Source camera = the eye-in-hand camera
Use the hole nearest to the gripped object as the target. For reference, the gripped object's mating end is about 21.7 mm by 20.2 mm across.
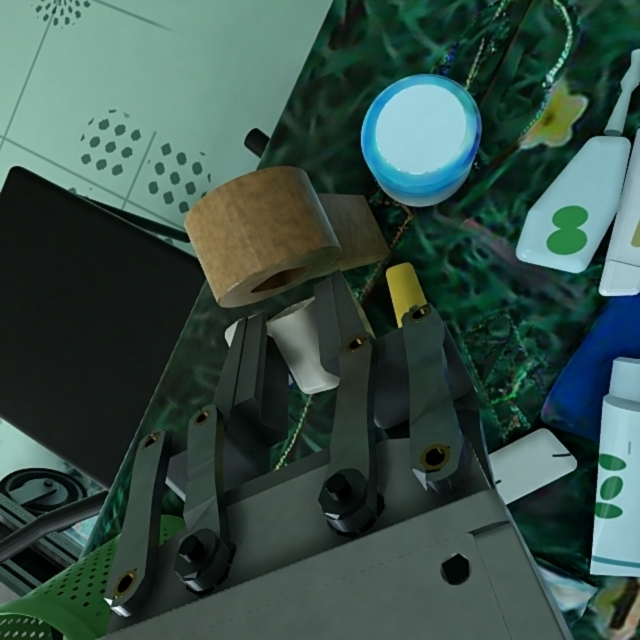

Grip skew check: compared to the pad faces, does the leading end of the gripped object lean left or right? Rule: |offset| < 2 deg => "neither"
neither

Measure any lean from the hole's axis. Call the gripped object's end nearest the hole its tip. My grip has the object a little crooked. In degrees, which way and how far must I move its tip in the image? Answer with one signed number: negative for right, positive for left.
-4°

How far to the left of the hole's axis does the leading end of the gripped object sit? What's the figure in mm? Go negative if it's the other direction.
0.7

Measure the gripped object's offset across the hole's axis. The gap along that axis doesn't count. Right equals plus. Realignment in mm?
0.7 mm

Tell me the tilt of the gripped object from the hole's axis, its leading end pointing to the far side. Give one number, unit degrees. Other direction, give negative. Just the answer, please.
-15

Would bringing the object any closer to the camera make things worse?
Yes

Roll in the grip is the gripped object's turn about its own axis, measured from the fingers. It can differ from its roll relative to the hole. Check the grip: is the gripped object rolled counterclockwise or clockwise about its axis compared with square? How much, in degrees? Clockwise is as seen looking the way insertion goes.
22 deg counterclockwise

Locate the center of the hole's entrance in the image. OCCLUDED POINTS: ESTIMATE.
(281, 279)

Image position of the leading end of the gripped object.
(292, 308)

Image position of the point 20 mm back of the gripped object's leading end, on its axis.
(315, 351)

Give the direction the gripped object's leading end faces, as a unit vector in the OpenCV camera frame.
[-0.46, -0.88, -0.15]

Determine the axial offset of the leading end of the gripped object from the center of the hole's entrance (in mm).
14.0

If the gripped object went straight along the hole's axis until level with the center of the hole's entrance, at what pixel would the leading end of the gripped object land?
(278, 277)

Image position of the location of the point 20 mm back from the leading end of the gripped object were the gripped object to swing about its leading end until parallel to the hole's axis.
(312, 353)

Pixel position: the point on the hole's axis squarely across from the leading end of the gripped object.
(294, 309)
